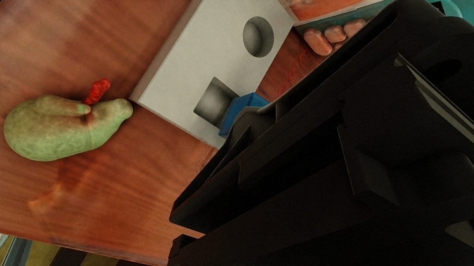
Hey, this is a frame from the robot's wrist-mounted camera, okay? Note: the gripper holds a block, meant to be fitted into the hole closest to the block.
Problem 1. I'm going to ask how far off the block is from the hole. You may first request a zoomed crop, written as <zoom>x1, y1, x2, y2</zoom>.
<zoom>140, 60, 270, 190</zoom>
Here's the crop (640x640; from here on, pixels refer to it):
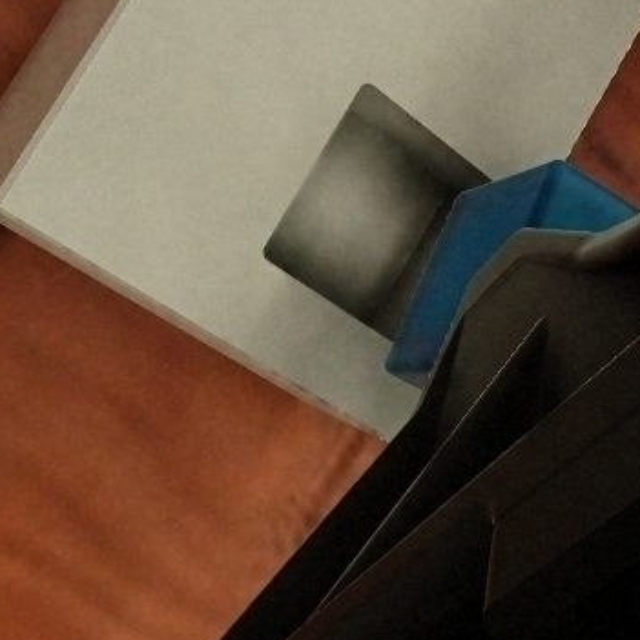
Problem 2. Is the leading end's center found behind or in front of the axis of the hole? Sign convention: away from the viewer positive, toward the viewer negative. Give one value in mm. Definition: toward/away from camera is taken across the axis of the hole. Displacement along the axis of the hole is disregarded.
+15.9
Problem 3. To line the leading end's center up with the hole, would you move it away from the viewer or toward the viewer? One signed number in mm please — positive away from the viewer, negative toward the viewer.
-15.9
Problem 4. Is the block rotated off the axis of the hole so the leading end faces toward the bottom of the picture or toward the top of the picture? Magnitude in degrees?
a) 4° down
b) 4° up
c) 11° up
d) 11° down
d
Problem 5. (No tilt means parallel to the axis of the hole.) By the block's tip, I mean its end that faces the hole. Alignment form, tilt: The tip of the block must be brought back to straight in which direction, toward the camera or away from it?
The tip must be brought back 7° toward the camera.
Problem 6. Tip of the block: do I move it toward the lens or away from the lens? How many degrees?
Toward the lens, 7°
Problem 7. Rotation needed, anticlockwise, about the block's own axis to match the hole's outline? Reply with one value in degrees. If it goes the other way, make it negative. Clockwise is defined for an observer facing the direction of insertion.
-4
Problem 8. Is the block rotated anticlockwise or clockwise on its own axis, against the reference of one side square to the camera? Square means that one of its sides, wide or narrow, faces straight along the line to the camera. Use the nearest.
Clockwise
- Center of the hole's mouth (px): [390, 222]
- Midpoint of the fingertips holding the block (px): [599, 309]
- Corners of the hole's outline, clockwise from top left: [365, 78], [507, 192], [413, 356], [259, 255]
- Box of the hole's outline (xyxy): [259, 78, 507, 356]
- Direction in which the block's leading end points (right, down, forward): [-0.45, 0.03, 0.89]
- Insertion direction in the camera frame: [-0.53, -0.17, 0.83]
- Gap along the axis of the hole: 12.9 mm
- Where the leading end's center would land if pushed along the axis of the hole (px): [457, 312]
